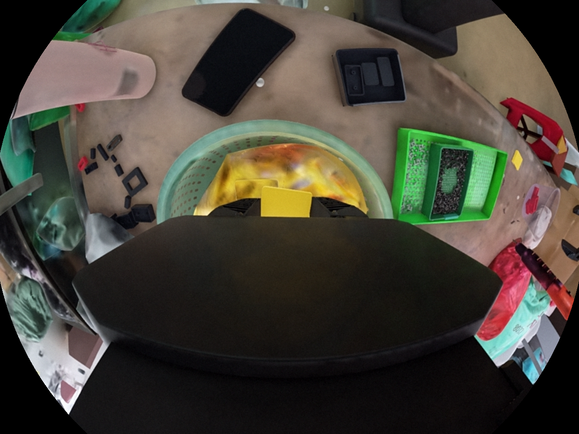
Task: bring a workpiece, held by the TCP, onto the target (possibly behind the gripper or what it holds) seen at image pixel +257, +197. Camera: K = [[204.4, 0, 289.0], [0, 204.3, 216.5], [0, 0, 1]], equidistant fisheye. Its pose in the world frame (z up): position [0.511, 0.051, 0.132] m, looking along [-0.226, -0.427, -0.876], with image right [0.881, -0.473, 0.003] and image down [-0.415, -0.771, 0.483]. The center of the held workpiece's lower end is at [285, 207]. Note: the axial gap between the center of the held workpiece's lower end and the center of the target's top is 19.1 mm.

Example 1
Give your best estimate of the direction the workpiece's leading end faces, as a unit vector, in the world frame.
[-0.12, -0.22, -0.97]
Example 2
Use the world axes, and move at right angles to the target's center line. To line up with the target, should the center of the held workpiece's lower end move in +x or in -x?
-x
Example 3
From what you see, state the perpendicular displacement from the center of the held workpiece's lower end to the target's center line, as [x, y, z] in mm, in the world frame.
[-22.5, 13.1, 0.0]
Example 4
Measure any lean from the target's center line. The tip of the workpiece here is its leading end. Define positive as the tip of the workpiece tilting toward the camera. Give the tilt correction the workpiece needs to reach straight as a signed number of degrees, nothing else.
14
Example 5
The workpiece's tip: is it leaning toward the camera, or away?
away
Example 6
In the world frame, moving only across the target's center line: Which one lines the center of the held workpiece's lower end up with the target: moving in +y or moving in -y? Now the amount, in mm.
+y, 13.1 mm
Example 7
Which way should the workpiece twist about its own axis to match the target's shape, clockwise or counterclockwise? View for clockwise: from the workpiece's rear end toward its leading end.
Counterclockwise
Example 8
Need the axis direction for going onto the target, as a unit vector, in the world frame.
[0.00, 0.00, -1.00]
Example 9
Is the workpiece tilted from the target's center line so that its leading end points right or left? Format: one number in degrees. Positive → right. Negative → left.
3
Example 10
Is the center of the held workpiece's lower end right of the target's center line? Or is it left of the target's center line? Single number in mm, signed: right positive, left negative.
25.6
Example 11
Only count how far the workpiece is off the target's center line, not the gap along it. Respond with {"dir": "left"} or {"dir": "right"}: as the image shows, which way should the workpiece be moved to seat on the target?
{"dir": "left"}
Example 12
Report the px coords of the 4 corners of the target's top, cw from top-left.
[233, 182], [277, 180], [279, 212], [238, 213]
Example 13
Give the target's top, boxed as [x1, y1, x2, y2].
[233, 180, 279, 213]
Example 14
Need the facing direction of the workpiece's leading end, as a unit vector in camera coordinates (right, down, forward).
[0.00, -0.25, 0.97]
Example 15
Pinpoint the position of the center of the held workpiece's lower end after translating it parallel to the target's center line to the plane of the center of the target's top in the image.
[285, 198]
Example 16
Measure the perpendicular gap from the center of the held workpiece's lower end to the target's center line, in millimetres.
26.0 mm
